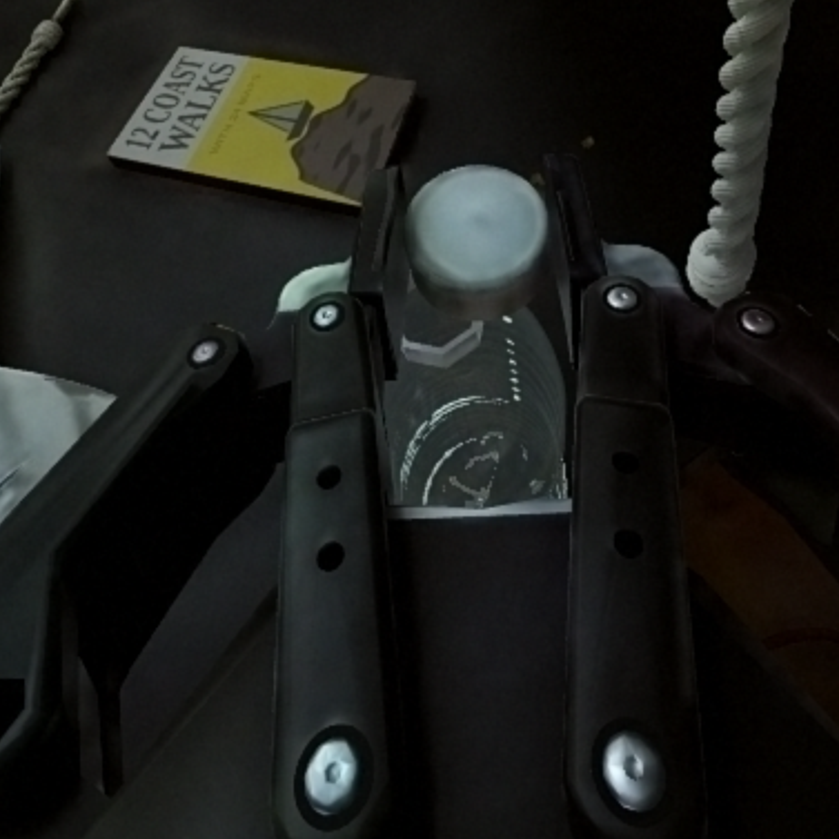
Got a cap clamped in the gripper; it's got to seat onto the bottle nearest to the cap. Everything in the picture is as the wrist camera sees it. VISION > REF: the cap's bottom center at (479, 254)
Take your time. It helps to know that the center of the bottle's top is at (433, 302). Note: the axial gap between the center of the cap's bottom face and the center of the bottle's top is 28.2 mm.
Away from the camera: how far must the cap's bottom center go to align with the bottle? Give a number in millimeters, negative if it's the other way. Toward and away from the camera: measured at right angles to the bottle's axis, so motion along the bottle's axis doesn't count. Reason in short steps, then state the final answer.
Bottom at (479, 254), bottle at (433, 302)
Gap along the axis ≈ 28.2 mm
Pushed straight on, it lands at (488, 313)
Its miss has a component of 22.5 px towards the camera
Scale that way ≈ 4.14 px/mm
Offset = 22.5 / 4.14 = 5.4 mm
Answer: 5.4
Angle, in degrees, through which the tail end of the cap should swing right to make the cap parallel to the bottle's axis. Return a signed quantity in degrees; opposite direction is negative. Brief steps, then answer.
Bottom at (479, 254)
10 mm back along its center line: (475, 226)
If it were straight, that would be at (476, 229)
The difference has a component of 0.0 px right
At about 4.99 px/mm, that's 0.0 / 4.99 = 0.0 mm
Its tail end leans asin(0.0 / 10) = 0° that way
Answer: 0
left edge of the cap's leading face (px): (410, 269)
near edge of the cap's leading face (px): (495, 320)
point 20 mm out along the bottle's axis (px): (423, 262)
